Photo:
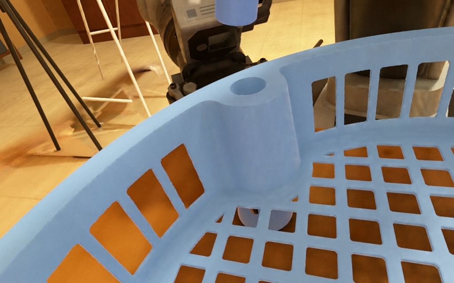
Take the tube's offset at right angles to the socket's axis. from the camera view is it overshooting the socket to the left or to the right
to the left

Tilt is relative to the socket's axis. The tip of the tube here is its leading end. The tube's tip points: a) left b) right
a

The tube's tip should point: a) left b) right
b

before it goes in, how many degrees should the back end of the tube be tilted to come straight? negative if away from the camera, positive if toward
-5.0°

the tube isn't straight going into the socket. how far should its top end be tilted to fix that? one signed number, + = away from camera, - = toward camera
+5.0°

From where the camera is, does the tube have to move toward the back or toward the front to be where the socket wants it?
back

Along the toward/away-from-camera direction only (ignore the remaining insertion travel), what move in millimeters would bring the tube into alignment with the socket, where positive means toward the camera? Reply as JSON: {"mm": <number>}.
{"mm": -2.2}

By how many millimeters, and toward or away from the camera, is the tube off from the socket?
2.2 mm toward the camera.
